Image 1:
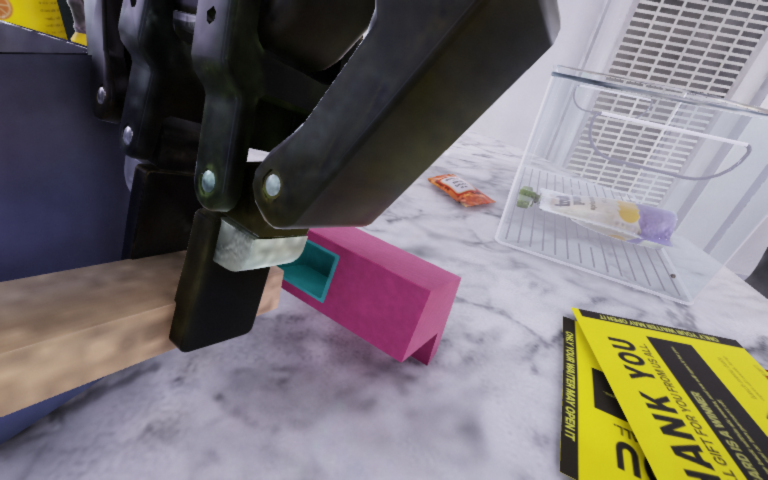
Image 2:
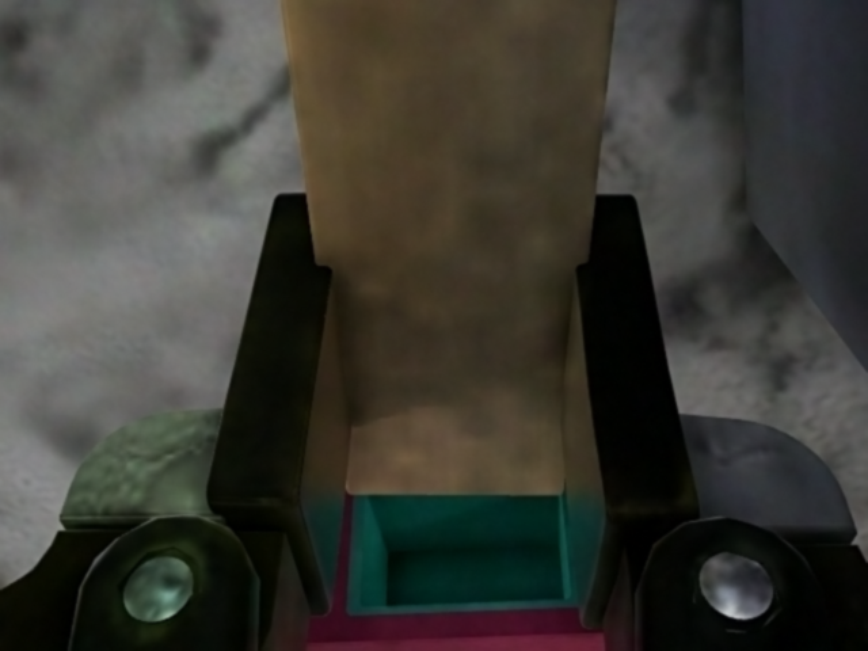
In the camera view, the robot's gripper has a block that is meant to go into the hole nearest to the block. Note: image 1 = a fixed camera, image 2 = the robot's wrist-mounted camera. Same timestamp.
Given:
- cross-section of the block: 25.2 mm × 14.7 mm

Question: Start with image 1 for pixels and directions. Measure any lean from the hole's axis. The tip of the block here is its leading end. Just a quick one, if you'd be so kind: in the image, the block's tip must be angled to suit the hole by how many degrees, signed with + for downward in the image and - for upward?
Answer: +7.6°

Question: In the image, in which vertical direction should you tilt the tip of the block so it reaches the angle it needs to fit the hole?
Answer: Down

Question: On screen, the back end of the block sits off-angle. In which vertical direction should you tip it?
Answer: Up

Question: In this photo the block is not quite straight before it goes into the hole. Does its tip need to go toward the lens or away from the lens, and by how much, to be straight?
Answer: Away from the lens, 9.8°

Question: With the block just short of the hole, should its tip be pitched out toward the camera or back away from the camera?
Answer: Back away from the camera

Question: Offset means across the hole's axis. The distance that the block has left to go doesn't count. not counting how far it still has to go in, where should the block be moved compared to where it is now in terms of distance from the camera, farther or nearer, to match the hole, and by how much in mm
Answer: nearer, 2 mm

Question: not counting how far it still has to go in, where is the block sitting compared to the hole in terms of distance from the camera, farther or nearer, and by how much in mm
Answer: farther, 2 mm

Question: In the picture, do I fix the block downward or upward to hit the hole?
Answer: Fix it upward in the picture.

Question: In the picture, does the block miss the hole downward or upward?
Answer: It misses downward in the picture.

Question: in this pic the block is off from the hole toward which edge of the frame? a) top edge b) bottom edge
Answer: b
